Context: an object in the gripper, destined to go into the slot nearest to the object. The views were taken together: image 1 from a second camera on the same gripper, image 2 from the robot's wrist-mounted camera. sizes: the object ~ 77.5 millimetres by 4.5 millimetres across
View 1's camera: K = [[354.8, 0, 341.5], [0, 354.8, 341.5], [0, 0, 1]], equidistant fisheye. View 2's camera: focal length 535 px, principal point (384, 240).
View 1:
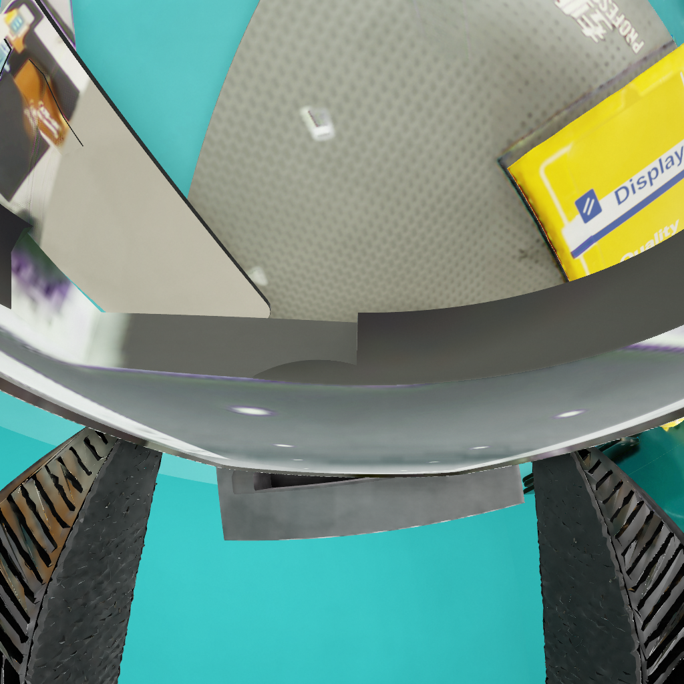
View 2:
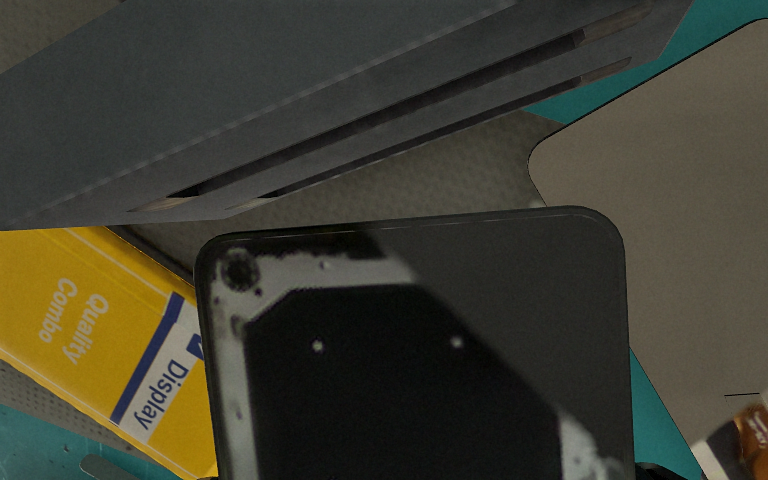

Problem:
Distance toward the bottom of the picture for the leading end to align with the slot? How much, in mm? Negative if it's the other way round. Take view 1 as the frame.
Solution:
+0.2
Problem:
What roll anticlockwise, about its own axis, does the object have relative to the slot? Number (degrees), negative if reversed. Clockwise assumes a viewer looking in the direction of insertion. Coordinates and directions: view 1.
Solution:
-9
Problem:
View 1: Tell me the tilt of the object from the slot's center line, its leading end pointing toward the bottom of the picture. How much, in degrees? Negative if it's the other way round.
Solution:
+5
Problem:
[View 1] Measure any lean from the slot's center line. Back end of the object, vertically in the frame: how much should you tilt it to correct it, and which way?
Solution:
5°, down
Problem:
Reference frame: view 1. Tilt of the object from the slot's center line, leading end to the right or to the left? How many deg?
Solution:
Left, 13°
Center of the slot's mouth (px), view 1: (354, 469)
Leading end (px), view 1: (340, 470)
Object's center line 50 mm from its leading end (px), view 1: (352, 456)
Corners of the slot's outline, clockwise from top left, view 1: (252, 469), (460, 438), (464, 462), (254, 490)
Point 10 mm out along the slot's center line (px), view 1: (349, 470)
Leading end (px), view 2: (391, 219)
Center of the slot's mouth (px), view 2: (353, 128)
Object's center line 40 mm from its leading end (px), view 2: (410, 432)
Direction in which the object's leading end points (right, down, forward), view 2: [-0.09, -0.99, -0.10]
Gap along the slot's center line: 17.8 mm
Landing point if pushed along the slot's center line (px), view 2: (362, 125)
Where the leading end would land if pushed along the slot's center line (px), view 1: (349, 468)
